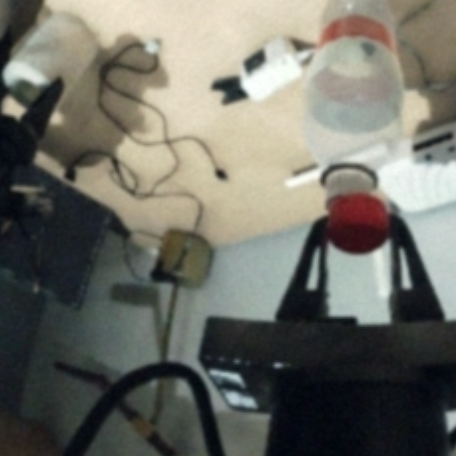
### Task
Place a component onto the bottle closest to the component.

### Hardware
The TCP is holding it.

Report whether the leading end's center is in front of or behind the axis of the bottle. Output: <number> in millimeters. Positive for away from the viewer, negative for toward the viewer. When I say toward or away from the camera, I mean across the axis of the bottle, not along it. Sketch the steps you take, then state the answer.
Leading end at (358, 213), bottle at (347, 206)
Gap along the axis ≈ 5.1 mm
Pushed straight on, it lands at (358, 205)
Its miss has a component of 2.0 px toward the viewer
Scale that way ≈ 0.95 px/mm
Offset = 2.0 / 0.95 = 2.1 mm
=> -2.1
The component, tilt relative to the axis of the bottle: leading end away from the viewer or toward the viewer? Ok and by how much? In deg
12 degrees away
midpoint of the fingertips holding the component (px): (358, 223)
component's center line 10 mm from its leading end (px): (358, 228)
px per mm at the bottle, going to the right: 1.9
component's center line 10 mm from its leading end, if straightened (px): (357, 230)
